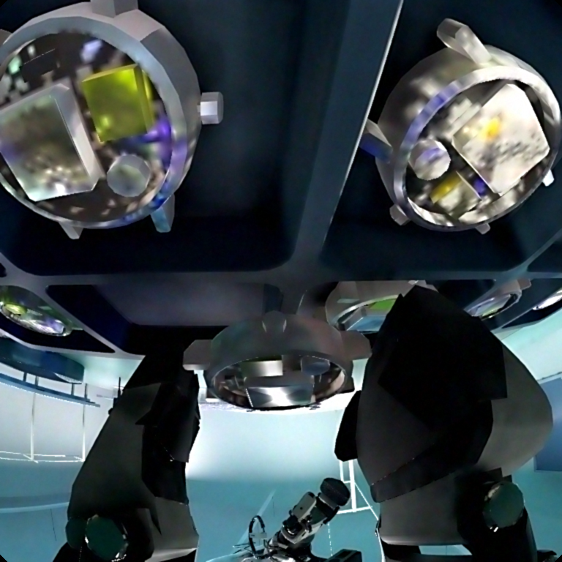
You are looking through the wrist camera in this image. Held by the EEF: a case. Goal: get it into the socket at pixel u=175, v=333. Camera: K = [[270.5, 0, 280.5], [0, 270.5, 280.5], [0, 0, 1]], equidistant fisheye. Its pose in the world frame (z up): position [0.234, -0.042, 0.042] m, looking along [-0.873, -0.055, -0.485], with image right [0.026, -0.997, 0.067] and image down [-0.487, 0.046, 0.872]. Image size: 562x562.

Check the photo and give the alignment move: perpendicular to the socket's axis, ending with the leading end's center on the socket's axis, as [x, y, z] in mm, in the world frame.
[-7.7, 31.1, 0.0]
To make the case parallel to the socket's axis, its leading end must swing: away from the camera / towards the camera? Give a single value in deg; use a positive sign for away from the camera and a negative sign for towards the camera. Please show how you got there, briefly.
If it were straight, the case would be seen about 76° from end-on
It's seen about 59° from end-on
Its back end leans 76 - 59 = 17° towards the camera, so its leading end points away from the camera
=> -17
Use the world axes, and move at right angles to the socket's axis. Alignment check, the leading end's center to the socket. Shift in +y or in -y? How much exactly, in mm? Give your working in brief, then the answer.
Move right ≈ -29.2 mm, along [-0.18, -0.98, 0.00]
Move away from the camera ≈ 13.2 mm, along [-0.98, 0.18, 0.00]
y: -29.2 × -0.98 + 13.2 × 0.18 = 31.0 mm
=> +y, 31.0 mm
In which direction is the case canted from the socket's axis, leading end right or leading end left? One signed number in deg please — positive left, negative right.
-4
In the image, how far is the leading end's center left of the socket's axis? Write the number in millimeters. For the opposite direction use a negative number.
-29.2
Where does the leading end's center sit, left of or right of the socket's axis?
Right
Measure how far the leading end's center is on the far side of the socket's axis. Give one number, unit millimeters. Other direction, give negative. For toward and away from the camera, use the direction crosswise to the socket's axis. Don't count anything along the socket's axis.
-13.2
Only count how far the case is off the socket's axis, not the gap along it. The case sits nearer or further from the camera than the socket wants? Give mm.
Nearer, 13.2 mm.
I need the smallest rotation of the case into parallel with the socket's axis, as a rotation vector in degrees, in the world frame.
[1, -17, 0]
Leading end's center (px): [277, 354]
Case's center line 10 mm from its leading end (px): [279, 388]
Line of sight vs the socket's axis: 72°
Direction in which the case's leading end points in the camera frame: [-0.06, -0.69, 0.72]
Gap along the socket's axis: 9.4 mm
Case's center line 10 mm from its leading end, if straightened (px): [279, 391]
